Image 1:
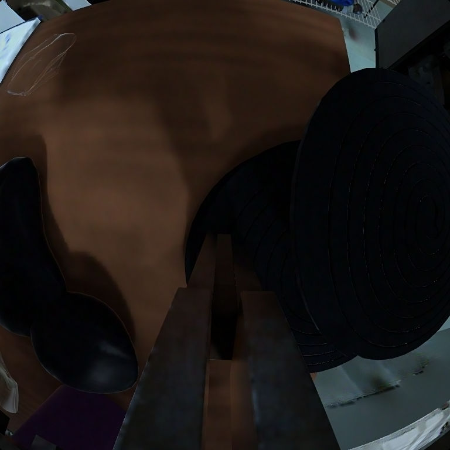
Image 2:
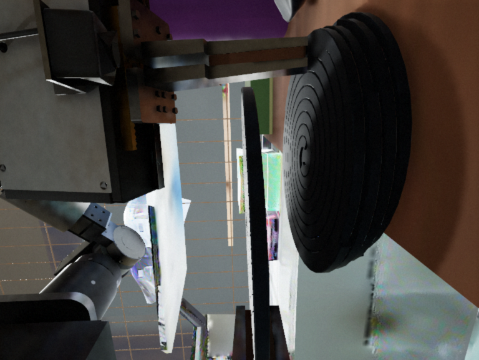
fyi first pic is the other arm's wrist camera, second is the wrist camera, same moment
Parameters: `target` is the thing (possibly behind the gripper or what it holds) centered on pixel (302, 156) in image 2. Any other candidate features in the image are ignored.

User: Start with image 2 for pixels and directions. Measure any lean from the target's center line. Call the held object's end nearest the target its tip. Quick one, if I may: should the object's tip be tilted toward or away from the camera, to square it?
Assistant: Away
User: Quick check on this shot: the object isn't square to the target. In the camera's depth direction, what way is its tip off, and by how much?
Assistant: Toward the camera, 2°
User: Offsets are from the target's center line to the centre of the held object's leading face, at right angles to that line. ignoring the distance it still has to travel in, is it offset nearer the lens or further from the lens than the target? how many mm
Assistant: nearer the lens, 18.5 mm
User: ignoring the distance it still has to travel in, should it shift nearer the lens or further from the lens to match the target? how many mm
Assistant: further from the lens, 18.5 mm
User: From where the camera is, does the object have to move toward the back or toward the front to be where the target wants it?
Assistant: back
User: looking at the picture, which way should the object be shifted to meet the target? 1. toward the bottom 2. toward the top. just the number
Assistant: 2
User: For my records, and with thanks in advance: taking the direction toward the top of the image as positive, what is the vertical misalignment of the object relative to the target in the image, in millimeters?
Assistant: -32.6 mm
